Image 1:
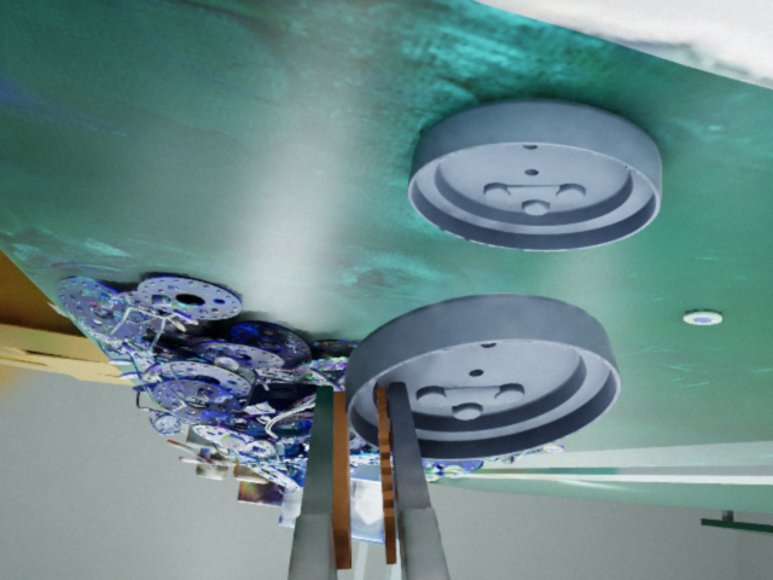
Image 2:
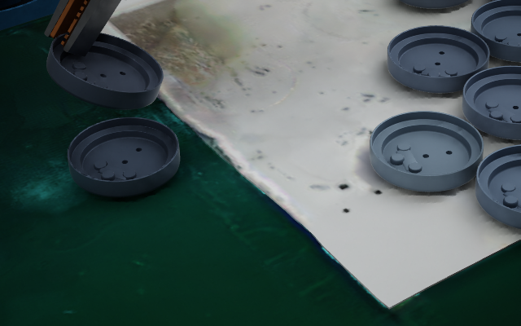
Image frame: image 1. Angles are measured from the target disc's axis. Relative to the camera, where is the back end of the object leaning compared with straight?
Toward the camera
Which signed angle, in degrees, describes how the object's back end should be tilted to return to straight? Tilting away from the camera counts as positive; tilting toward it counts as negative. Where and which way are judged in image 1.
+17°
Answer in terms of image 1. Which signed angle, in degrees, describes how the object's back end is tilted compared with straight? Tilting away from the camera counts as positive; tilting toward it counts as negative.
-17°
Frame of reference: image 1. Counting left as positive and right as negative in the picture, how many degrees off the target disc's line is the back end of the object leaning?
-14°
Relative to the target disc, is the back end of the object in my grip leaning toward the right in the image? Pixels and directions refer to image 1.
Yes
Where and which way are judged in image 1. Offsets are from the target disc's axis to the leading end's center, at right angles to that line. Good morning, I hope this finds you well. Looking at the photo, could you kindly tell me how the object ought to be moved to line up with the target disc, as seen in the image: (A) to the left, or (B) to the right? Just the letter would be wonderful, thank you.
B
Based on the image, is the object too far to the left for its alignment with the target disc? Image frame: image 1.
Yes
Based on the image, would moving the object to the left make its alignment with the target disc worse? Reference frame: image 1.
Yes
